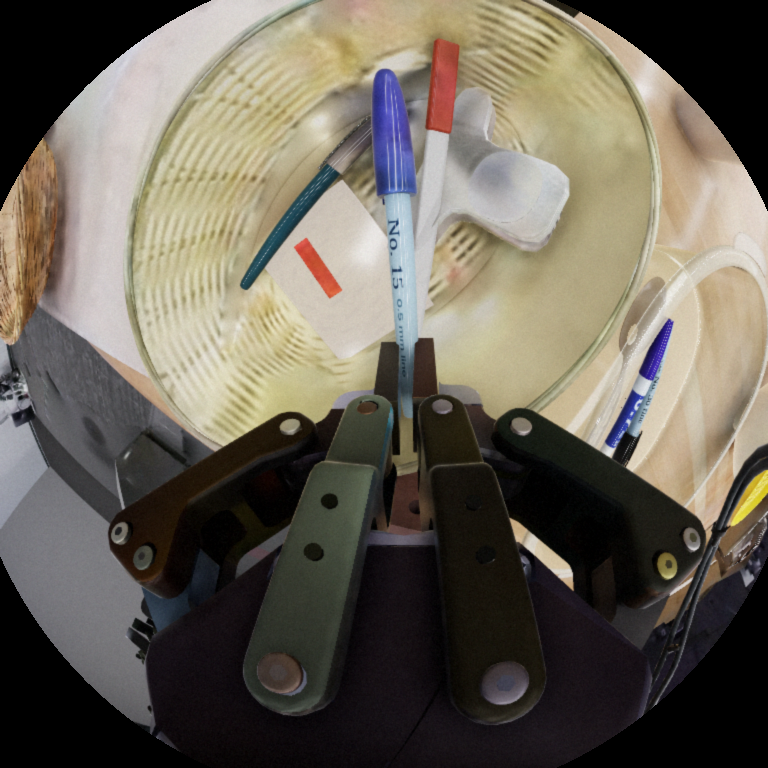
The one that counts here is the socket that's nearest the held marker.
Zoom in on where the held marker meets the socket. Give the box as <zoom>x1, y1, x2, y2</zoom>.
<zoom>300, 340, 540, 580</zoom>
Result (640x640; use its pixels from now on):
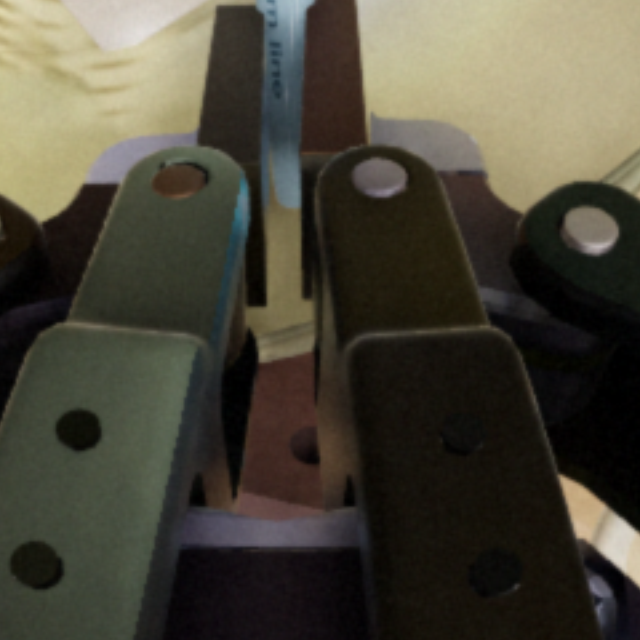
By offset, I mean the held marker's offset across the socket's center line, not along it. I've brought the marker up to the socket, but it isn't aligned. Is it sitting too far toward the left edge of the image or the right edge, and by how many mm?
The left edge, 7.9 mm
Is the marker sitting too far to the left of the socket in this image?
Yes
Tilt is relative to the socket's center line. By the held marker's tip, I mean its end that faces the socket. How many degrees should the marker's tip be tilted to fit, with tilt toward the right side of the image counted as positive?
-5°
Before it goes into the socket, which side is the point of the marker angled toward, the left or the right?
It's angled toward the right.
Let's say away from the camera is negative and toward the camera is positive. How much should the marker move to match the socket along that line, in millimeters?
-2.7 mm
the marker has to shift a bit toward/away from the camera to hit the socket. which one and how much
away, 2.7 mm
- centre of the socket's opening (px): (313, 445)
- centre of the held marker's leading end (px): (294, 201)
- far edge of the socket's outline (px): (315, 426)
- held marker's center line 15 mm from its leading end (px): (291, 115)
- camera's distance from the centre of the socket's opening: 17.0 cm
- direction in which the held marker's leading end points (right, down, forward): [0.07, 0.90, 0.44]
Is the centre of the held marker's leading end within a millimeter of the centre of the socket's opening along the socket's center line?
no
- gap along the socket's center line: 66.4 mm
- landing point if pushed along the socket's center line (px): (275, 451)
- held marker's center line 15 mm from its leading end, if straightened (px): (299, 118)
